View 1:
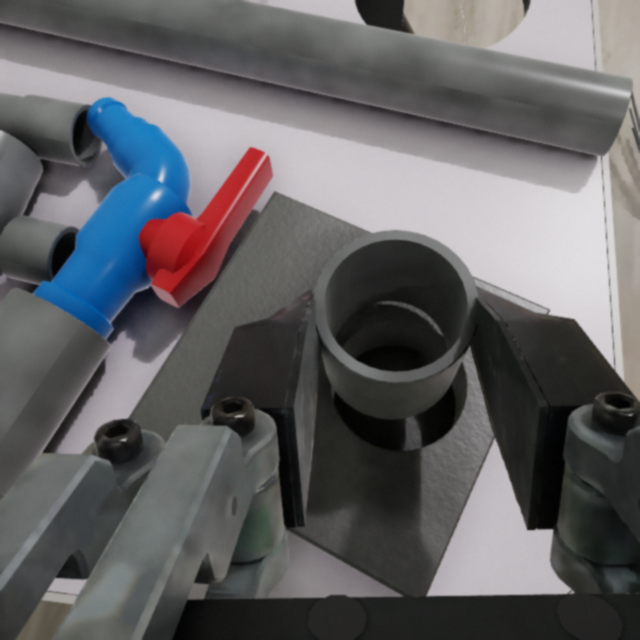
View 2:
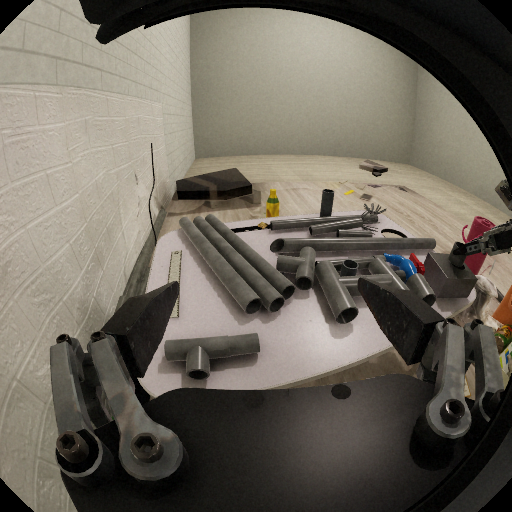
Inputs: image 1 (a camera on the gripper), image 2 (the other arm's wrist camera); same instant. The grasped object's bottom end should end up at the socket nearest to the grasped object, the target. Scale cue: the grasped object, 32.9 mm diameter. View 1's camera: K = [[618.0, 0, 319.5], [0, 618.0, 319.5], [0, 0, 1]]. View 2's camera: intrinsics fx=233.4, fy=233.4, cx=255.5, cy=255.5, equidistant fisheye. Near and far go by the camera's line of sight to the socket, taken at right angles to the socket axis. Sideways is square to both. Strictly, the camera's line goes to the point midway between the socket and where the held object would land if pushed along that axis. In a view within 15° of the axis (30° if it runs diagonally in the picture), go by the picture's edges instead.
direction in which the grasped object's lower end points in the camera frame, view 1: [0.07, 0.35, 0.93]

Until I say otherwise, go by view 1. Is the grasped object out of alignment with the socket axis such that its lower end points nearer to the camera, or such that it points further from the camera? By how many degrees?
further, 1°
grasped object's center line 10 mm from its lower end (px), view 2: [457, 256]
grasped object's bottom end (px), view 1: [389, 353]
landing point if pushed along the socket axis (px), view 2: [454, 262]
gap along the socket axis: 2.7 mm

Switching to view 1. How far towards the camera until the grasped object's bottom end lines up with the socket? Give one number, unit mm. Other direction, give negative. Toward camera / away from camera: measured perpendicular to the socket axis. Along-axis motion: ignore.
+6.1

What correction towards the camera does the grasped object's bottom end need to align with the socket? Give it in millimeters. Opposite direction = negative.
+6.1
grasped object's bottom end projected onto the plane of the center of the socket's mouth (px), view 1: [389, 357]

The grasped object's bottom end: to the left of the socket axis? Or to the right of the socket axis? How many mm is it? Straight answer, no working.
left, 3.4 mm

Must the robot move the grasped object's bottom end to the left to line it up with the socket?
no
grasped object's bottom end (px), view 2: [455, 261]
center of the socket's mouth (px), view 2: [457, 264]
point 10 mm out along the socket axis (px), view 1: [401, 370]
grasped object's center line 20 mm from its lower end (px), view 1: [392, 325]
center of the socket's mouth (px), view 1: [398, 382]
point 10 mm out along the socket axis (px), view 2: [459, 259]
